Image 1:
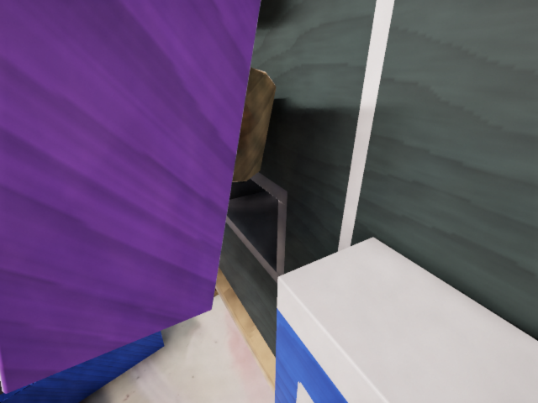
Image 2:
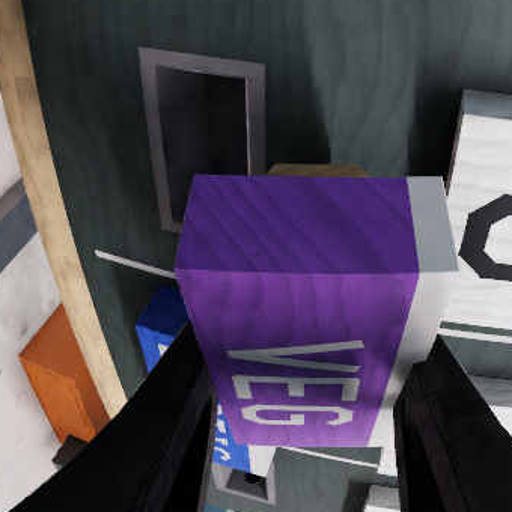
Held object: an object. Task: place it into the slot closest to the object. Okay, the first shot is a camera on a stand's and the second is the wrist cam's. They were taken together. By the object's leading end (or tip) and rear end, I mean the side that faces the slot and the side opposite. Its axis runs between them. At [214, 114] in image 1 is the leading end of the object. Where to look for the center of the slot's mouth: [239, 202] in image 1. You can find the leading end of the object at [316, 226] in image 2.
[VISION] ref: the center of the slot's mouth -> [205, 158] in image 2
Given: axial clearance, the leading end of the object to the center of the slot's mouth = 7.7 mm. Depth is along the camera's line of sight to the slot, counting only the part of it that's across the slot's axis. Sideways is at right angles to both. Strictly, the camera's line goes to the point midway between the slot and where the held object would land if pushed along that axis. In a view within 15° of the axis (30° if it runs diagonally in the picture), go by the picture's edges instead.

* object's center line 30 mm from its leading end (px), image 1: [40, 88]
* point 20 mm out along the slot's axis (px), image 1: [171, 219]
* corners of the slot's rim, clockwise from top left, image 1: [212, 151], [276, 200], [275, 269], [217, 203]
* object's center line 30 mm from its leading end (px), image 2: [314, 359]
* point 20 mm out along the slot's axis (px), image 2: [165, 213]
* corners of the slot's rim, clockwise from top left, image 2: [156, 66], [246, 79], [251, 238], [174, 220]
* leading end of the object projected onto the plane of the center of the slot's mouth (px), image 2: [324, 203]
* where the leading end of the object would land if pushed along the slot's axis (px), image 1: [245, 111]
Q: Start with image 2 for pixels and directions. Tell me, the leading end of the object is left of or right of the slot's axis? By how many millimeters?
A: right, 27.5 mm
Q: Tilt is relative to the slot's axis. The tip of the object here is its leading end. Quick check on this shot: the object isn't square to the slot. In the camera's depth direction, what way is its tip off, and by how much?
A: Toward the camera, 5°
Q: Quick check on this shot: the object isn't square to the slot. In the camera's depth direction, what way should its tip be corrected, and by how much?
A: Away from the camera, 5°
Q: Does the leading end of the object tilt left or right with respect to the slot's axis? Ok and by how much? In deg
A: left, 17°
